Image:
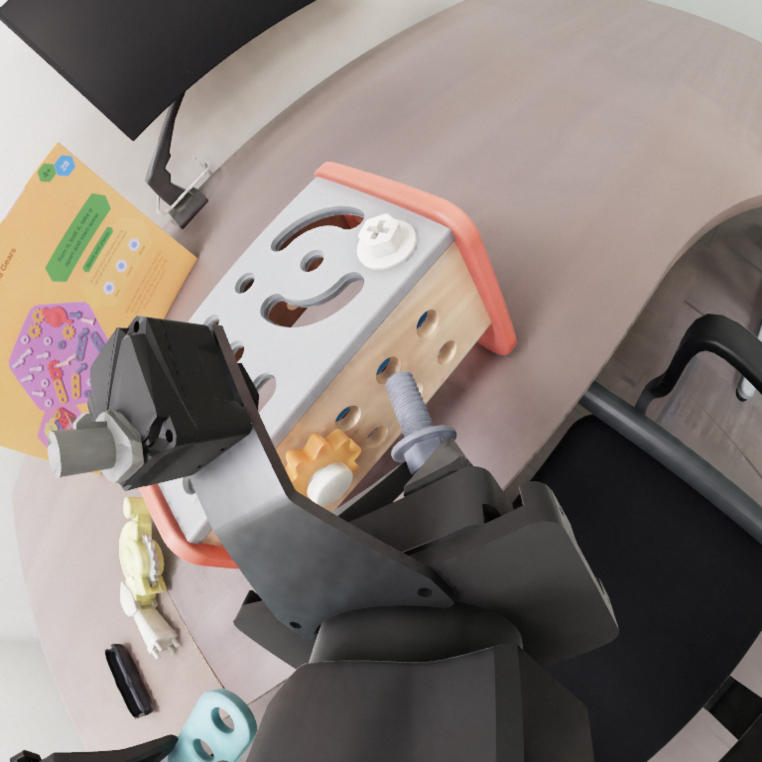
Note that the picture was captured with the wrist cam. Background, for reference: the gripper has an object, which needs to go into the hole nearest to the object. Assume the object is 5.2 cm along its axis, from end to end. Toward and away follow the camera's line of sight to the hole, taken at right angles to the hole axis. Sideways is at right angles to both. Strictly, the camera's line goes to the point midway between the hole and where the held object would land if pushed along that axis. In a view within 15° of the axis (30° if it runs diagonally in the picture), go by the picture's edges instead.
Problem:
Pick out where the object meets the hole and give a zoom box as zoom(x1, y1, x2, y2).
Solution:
zoom(330, 300, 500, 470)
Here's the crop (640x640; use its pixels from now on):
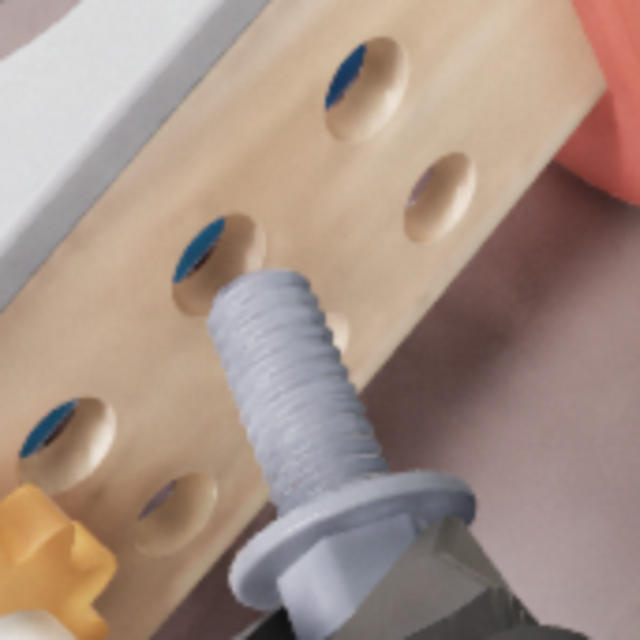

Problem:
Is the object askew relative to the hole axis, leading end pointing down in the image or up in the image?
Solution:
up

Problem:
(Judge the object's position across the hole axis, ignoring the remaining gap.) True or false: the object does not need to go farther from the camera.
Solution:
False

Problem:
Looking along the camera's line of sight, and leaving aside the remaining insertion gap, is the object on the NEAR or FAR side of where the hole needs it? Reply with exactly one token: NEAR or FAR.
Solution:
NEAR

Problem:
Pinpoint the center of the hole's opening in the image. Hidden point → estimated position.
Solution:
[219, 266]

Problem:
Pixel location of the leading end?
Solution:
[257, 293]

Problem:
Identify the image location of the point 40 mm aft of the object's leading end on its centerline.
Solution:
[356, 543]

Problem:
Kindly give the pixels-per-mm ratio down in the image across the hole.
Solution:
6.8

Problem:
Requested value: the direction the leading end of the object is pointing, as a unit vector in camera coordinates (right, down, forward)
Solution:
[-0.29, -0.80, 0.53]

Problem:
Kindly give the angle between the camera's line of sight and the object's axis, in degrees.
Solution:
59 degrees

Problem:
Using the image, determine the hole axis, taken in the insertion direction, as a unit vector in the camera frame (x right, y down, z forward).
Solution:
[-0.61, -0.49, 0.62]

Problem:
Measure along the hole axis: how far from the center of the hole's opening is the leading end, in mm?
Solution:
12 mm

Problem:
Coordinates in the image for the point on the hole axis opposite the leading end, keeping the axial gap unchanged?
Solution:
[270, 305]

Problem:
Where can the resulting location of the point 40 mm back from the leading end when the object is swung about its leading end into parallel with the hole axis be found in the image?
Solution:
[462, 449]

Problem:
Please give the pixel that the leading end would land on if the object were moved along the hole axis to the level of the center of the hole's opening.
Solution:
[205, 254]
